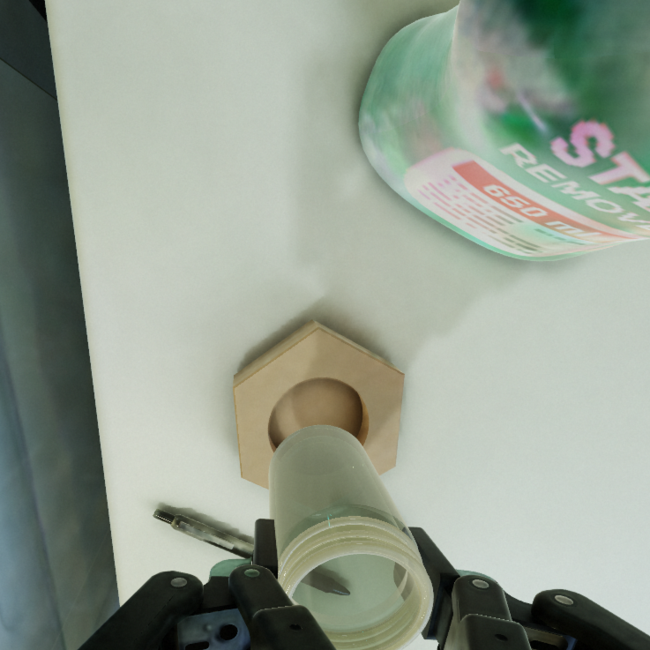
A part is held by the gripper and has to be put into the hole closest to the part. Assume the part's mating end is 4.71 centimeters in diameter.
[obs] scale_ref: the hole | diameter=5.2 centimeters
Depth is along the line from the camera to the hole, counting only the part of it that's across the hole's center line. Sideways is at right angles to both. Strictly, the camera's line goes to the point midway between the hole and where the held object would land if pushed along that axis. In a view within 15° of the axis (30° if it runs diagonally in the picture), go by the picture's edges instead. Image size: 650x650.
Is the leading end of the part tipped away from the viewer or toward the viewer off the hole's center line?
away
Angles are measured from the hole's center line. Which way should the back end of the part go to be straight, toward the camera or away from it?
Away from the camera, by 3°.
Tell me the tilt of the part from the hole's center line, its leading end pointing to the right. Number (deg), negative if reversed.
1
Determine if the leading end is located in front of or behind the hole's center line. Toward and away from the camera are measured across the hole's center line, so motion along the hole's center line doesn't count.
behind
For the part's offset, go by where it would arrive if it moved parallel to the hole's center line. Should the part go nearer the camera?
Yes
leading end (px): [317, 472]
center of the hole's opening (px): [318, 429]
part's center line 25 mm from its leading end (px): [323, 493]
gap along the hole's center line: 29 mm
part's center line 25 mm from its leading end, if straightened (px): [325, 495]
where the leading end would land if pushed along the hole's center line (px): [310, 449]
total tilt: 3°
